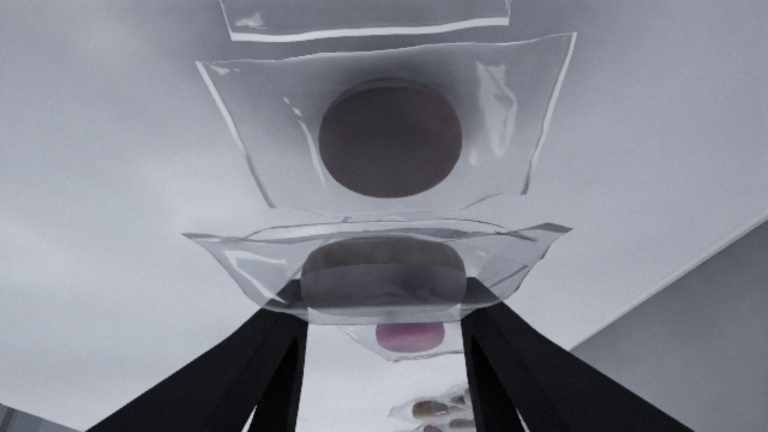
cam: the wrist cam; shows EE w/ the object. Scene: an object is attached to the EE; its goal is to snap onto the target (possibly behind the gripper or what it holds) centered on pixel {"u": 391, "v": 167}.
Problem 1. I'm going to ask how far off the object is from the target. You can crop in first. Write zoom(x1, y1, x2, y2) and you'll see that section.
zoom(210, 20, 600, 410)
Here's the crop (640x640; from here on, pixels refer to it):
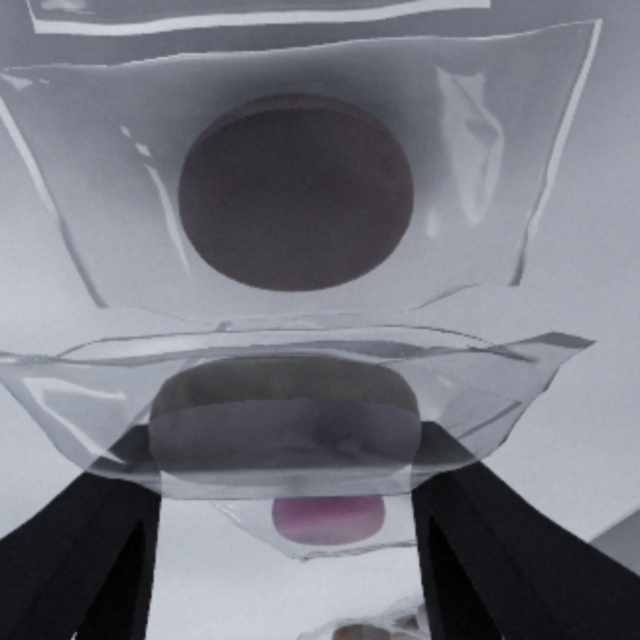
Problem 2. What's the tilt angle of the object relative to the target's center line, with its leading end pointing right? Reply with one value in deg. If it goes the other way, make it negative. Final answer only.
0
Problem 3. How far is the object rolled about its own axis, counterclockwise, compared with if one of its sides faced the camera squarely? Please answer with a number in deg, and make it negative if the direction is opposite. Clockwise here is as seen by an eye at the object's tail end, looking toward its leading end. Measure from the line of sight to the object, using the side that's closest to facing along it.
2
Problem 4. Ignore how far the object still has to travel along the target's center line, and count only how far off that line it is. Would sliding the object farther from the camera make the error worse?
Yes
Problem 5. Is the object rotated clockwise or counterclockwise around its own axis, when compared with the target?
Clockwise
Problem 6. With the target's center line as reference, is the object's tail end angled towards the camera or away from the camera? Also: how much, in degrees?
16° away
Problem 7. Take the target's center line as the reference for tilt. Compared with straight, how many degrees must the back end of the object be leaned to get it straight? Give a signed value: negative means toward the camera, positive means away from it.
-16°
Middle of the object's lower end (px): (282, 370)
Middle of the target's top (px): (298, 240)
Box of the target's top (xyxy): [123, 115, 459, 328]
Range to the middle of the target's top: 12.3 cm
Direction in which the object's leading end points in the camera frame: [-0.02, -0.95, 0.32]
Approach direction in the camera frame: [-0.02, -0.83, 0.56]
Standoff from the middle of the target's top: 22.0 mm
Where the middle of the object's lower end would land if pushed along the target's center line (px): (280, 262)
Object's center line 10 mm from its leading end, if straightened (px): (284, 427)
